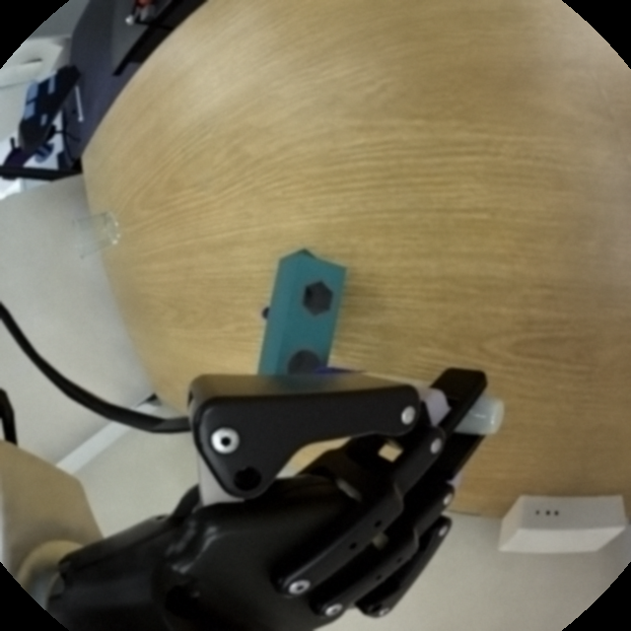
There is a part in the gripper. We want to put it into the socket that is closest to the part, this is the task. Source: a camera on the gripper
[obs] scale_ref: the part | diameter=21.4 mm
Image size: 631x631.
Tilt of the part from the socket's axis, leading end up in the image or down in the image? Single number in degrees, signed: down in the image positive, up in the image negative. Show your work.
Leading end at [320, 377]
50 mm back along its center line: [367, 389]
If it were straight, that would be at [359, 400]
The difference has a component of 9.0 px up in the image
At about 1.59 px/mm, that's 9.0 / 1.59 = 5.7 mm
Its tail end leans asin(5.7 / 50) = 7° that way, so its leading end points down in the image
=> 7
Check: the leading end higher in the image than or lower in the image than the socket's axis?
lower
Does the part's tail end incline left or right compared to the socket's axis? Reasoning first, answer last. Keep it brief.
Leading end at [320, 377]
50 mm back along its center line: [367, 389]
If it were straight, that would be at [359, 400]
The difference has a component of 8.6 px right
At about 1.44 px/mm, that's 8.6 / 1.44 = 6.0 mm
Its tail end leans asin(6.0 / 50) = 7° that way, so its leading end points left
=> right
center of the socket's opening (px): [304, 367]
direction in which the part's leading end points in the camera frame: [-0.54, 0.04, 0.84]
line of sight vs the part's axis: 35°
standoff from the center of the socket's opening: 1.7 mm
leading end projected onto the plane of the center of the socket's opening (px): [319, 376]
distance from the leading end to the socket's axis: 14.6 mm
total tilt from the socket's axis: 9°
